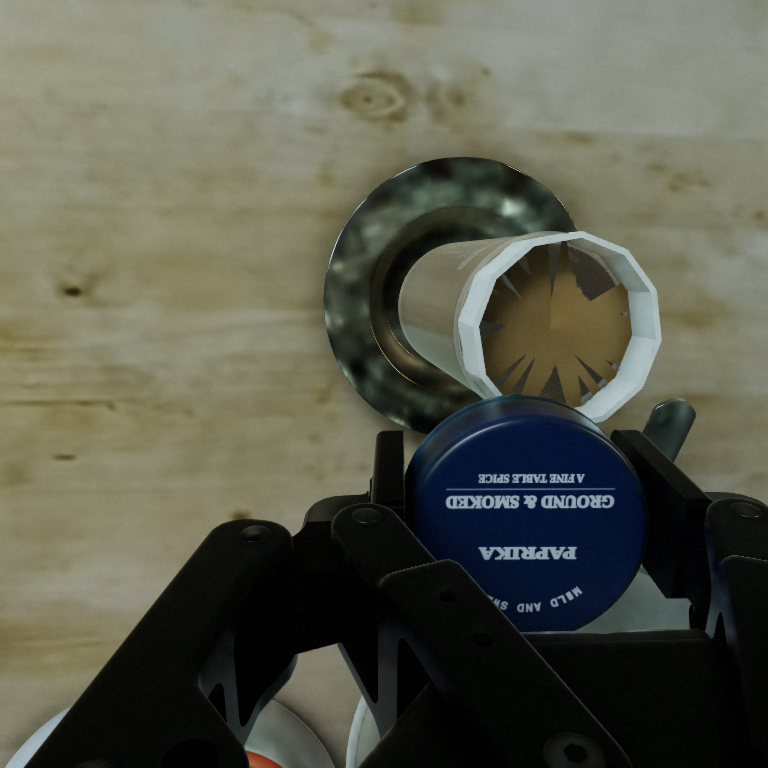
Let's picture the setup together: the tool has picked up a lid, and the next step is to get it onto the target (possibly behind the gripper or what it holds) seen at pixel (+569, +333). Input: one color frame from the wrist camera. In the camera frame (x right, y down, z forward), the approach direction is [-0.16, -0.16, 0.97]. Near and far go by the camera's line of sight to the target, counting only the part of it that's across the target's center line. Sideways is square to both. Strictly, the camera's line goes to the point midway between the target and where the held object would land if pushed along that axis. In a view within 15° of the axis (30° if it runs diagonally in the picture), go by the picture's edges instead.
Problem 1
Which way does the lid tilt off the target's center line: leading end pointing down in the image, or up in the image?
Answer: Up

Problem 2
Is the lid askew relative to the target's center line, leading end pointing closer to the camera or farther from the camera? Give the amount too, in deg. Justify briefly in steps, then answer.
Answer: Leading end at (513, 504)
10 mm back along its center line: (522, 522)
If it were straight, that would be at (529, 519)
The difference has a component of 4.2 px closer to the camera
At about 4.29 px/mm, that's 4.2 / 4.29 = 1.0 mm
Its rear end leans asin(1.0 / 10) = 6° that way, so its leading end points farther from the camera
So: 6° farther

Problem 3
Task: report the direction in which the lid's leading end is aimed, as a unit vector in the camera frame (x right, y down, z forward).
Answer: [-0.01, -0.22, 0.97]

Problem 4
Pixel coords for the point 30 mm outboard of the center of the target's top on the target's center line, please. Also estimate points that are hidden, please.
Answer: (636, 348)

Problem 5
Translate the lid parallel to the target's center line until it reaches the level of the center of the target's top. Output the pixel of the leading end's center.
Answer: (506, 497)

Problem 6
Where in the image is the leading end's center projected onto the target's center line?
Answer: (578, 335)
